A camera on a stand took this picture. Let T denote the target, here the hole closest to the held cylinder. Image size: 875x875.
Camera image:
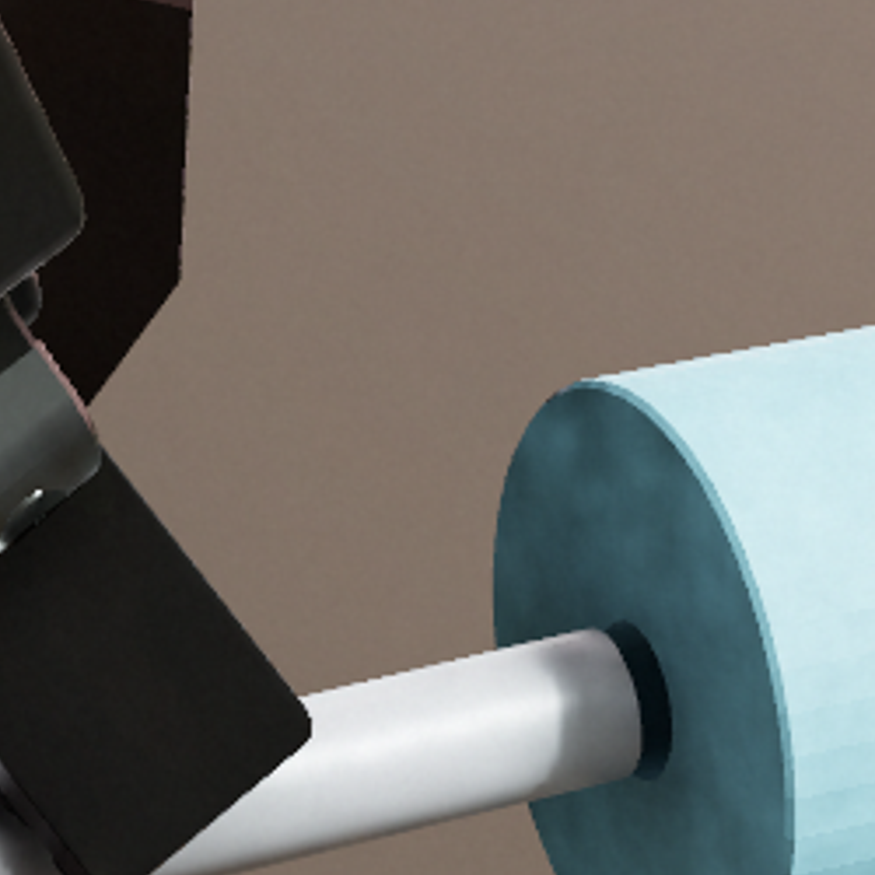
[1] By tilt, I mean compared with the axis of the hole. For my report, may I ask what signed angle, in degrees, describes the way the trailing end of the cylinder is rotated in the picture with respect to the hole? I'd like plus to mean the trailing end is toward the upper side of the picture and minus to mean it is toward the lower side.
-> -2°
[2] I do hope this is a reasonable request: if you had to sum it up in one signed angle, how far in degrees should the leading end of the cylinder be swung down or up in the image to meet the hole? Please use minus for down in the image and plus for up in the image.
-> -2°
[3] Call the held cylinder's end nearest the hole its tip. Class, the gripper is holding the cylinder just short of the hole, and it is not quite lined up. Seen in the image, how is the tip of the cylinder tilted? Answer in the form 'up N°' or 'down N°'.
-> up 2°
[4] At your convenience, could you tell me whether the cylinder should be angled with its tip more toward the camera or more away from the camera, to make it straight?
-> Away
